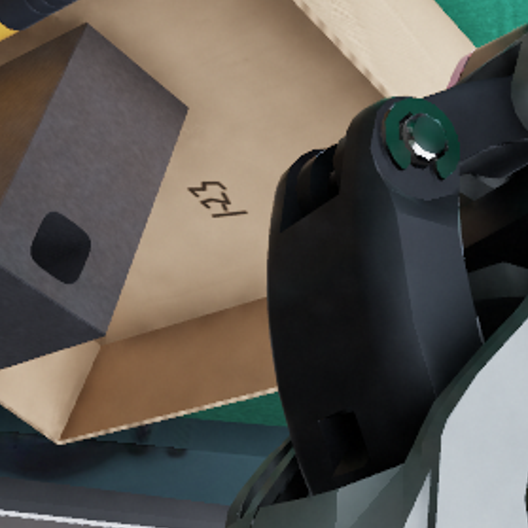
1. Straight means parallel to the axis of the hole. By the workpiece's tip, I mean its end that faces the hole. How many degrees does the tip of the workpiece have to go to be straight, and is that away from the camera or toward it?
27°, toward the camera
